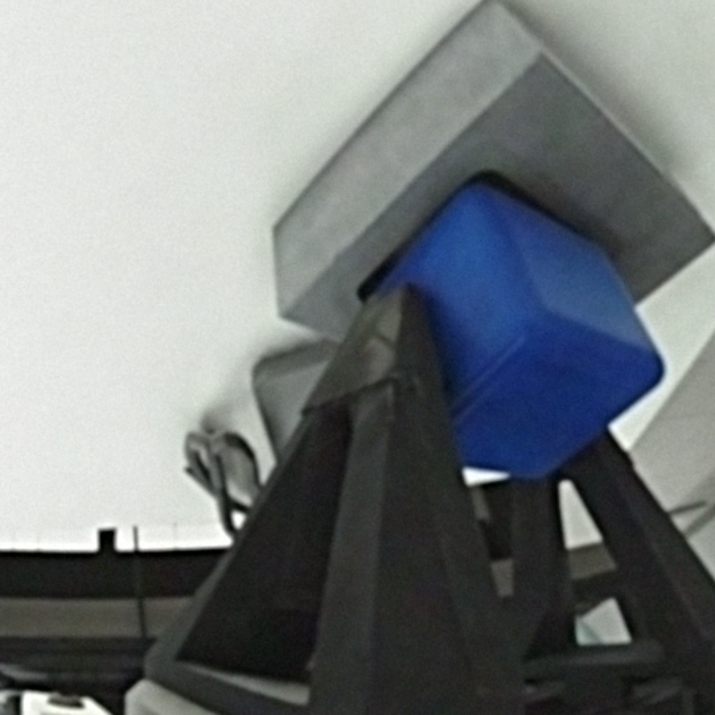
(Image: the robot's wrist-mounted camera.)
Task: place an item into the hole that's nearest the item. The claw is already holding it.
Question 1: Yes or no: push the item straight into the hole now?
No. Twist the item 6.5° clockwise, as seen from its rear end. Then guide it straight in.
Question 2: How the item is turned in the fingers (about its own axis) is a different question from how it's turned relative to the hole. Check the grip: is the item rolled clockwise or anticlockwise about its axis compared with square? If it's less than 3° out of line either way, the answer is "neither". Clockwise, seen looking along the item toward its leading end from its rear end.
anticlockwise
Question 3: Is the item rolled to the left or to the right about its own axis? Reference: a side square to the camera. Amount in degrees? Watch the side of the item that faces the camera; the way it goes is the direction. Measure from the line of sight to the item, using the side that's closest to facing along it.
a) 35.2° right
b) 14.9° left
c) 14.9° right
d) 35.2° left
d
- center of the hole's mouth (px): (481, 271)
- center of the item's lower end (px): (481, 273)
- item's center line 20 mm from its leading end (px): (508, 342)
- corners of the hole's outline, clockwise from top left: (348, 296), (485, 162), (603, 249), (477, 352)
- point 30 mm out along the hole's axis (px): (524, 381)
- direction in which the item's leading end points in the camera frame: [-0.27, -0.73, 0.63]
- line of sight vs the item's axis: 47.3°
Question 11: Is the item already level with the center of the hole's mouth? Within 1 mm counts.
yes
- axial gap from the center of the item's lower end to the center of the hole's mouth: 1 mm
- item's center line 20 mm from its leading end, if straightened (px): (508, 343)
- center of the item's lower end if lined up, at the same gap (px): (482, 273)
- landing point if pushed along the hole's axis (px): (480, 271)
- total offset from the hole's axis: 0 mm
